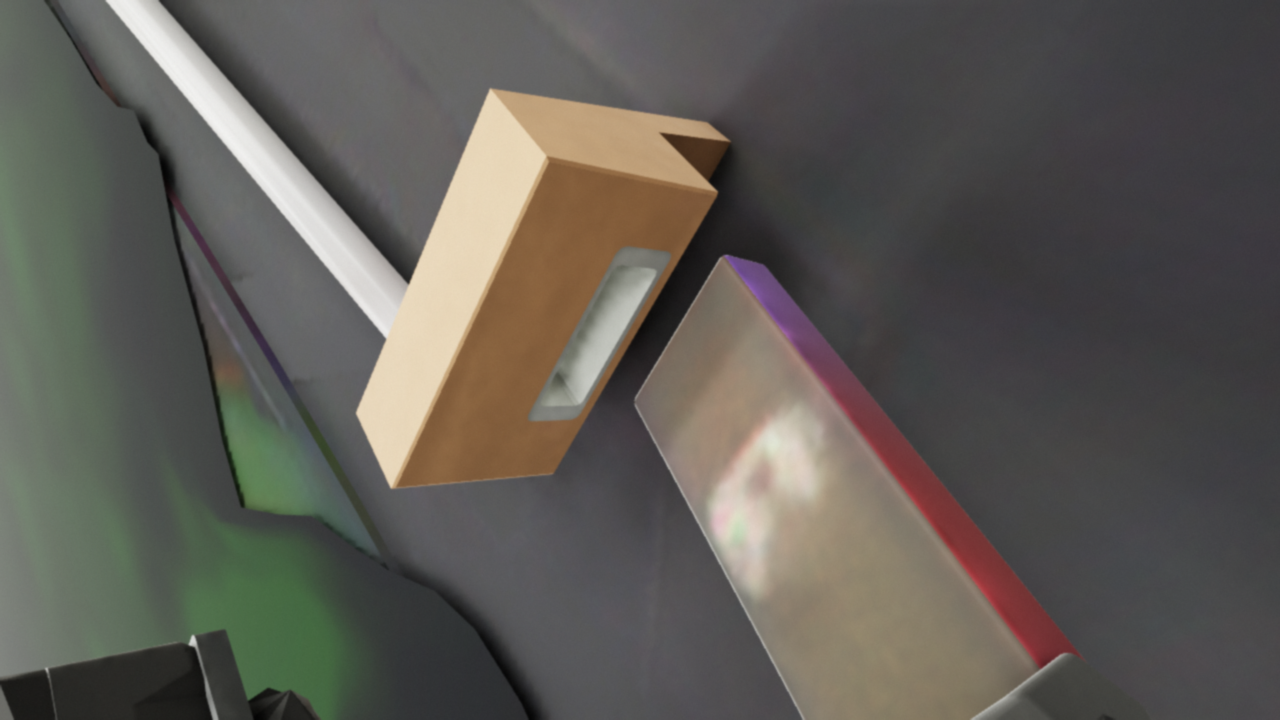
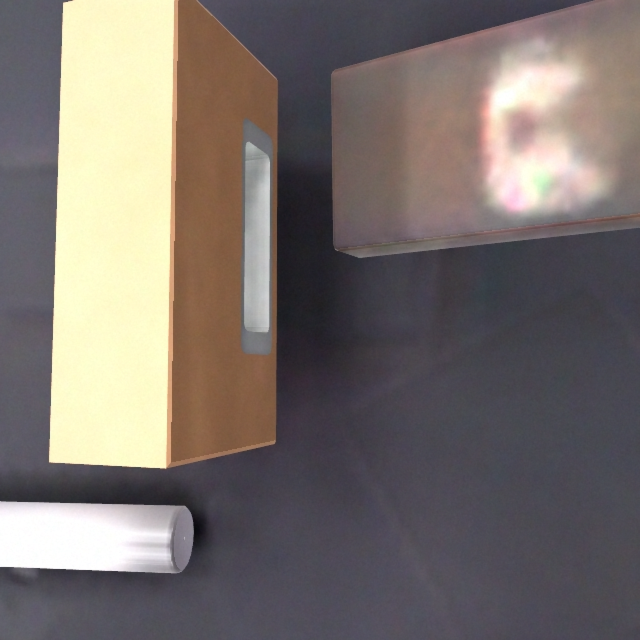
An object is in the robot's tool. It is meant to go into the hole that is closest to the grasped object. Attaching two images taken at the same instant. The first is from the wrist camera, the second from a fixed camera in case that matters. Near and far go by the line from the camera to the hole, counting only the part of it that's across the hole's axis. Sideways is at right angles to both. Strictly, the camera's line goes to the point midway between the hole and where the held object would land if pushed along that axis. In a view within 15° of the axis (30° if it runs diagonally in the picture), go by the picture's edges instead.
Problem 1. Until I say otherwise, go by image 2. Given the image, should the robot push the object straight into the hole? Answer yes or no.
No. Swing the object's tail end 3 degrees toward the bottom of the picture and 10 degrees to the far side, pivoting on its leading end. Move the object 18.2 mm toward the bottom of the picture and 14.4 mm to the near side. Then guide it straight in.
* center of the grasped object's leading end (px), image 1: (695, 333)
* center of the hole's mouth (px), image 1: (596, 339)
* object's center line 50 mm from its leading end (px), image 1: (782, 468)
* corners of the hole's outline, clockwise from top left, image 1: (615, 264), (659, 269), (580, 405), (537, 406)
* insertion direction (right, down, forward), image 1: [-0.50, -0.66, 0.56]
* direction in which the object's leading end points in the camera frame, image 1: [-0.36, -0.64, 0.68]
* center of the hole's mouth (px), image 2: (257, 239)
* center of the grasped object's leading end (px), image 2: (342, 165)
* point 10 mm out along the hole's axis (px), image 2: (290, 236)
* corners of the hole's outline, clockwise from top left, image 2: (245, 139), (270, 156), (269, 333), (244, 330)
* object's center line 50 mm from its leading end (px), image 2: (518, 133)
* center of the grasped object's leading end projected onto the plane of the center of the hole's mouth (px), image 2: (271, 173)
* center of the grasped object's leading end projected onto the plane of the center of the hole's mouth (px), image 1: (653, 283)

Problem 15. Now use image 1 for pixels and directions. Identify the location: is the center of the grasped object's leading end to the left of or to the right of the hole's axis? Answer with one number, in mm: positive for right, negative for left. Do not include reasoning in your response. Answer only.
22.8

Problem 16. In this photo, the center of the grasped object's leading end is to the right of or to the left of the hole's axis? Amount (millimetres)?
right, 22.8 mm

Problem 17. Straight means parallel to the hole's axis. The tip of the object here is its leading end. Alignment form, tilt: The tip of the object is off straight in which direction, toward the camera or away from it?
The tip is off straight by 9° away from the camera.
